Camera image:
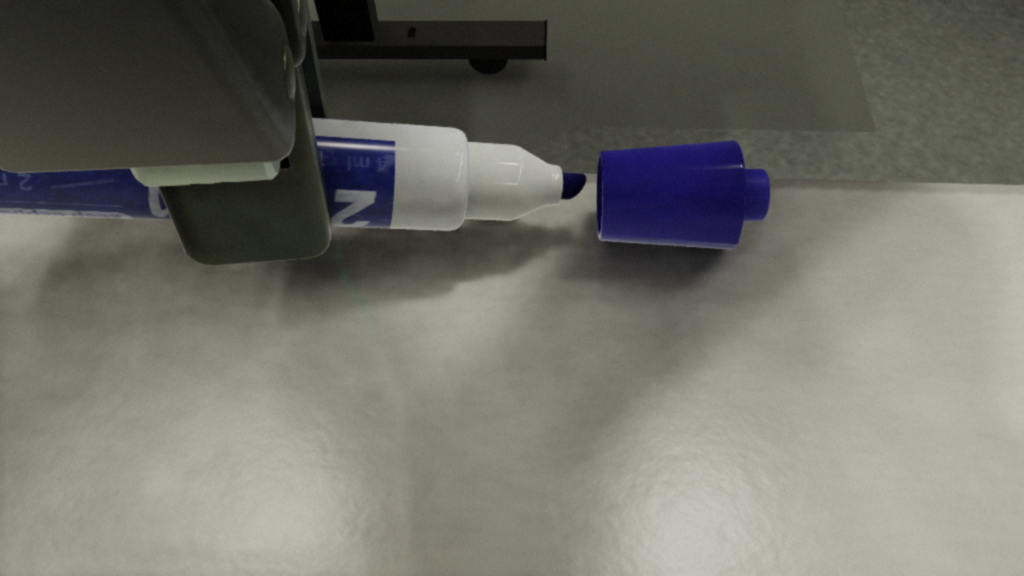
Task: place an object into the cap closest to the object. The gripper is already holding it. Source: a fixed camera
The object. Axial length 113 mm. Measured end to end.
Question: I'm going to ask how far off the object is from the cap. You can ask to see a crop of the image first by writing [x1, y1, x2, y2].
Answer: [420, 50, 630, 260]
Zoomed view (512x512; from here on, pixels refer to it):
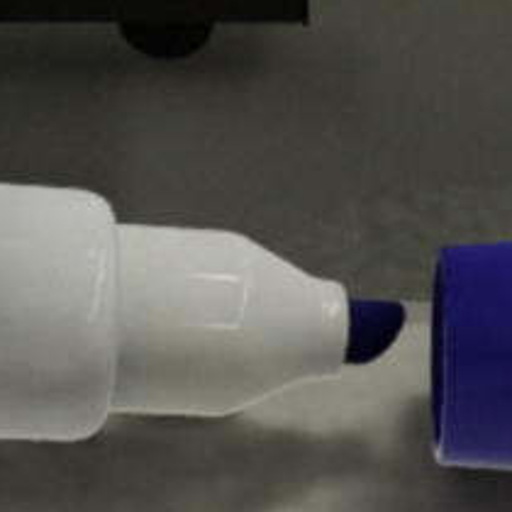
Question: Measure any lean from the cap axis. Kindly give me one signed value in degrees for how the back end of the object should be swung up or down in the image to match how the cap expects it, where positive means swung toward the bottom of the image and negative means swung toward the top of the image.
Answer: +3.3°
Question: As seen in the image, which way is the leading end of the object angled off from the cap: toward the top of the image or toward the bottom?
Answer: bottom
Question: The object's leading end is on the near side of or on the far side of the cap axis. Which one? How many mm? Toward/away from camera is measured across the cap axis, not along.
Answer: Hard to tell from this view: somewhere between 4.0 mm to the near side and 7.0 mm to the far side. A closer look or another angle would help.
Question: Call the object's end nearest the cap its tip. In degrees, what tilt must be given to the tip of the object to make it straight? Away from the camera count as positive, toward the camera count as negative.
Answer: -14.6°
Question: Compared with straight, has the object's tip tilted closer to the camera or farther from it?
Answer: Farther from the camera.
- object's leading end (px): (401, 321)
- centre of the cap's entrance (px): (437, 356)
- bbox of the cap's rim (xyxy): [431, 261, 444, 450]
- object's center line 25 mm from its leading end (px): (56, 302)
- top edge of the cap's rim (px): (438, 260)
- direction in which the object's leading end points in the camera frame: [0.98, 0.02, 0.22]
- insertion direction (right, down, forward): [1.00, 0.00, -0.04]
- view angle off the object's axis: 72.5°
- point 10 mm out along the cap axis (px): (297, 357)
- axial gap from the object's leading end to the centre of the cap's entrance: 2.5 mm
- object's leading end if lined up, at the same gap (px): (402, 356)
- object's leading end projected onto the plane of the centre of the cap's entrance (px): (436, 321)
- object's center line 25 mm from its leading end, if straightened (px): (55, 324)
